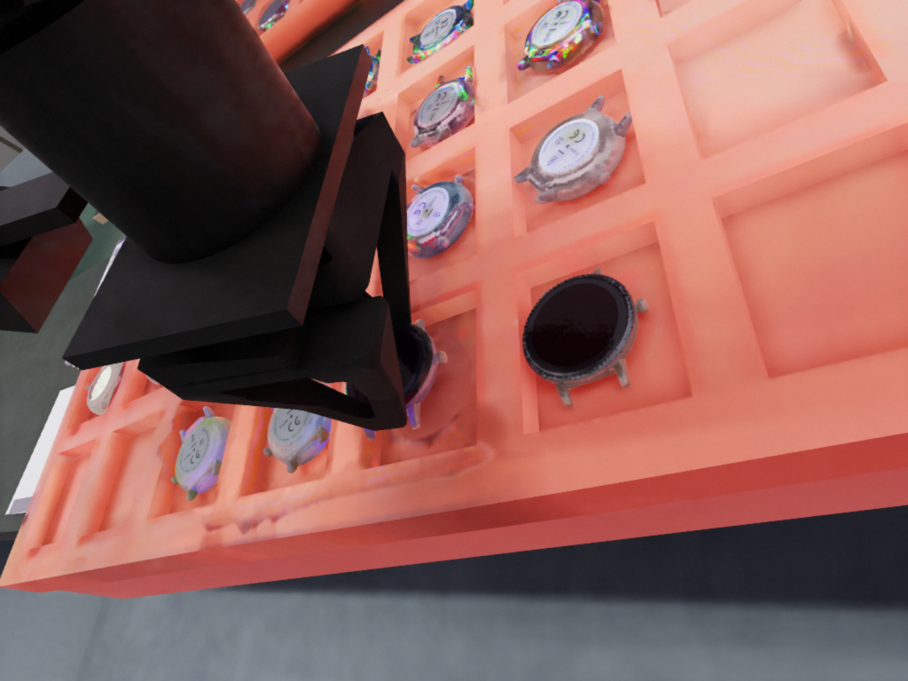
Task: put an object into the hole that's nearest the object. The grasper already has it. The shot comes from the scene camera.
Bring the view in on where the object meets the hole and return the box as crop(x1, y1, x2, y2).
crop(160, 150, 540, 530)
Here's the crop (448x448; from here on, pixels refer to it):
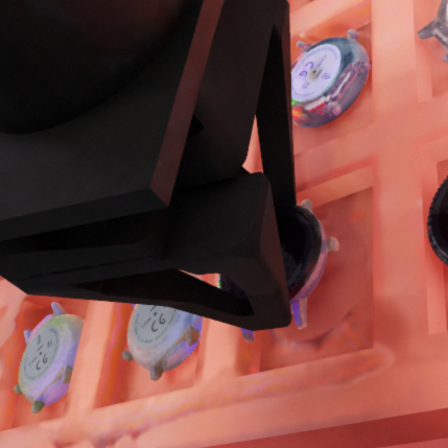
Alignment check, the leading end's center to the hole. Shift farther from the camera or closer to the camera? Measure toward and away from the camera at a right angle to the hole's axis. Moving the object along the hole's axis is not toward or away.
Closer
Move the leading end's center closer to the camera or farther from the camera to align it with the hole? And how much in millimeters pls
Closer, 5.4 mm
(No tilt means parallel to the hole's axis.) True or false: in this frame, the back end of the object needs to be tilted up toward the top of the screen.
False
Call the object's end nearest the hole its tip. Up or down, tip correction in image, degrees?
Up 5°
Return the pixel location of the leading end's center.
[284, 271]
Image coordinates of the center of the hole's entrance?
[305, 269]
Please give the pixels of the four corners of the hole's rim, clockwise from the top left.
[253, 209], [374, 162], [374, 348], [235, 380]
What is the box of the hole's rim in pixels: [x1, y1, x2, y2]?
[235, 162, 374, 380]
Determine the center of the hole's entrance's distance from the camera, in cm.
23.9 cm
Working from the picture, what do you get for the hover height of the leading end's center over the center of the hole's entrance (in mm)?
3.2 mm
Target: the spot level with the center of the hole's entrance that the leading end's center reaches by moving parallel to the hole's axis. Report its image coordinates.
[290, 274]
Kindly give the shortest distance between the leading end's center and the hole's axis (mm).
7.0 mm
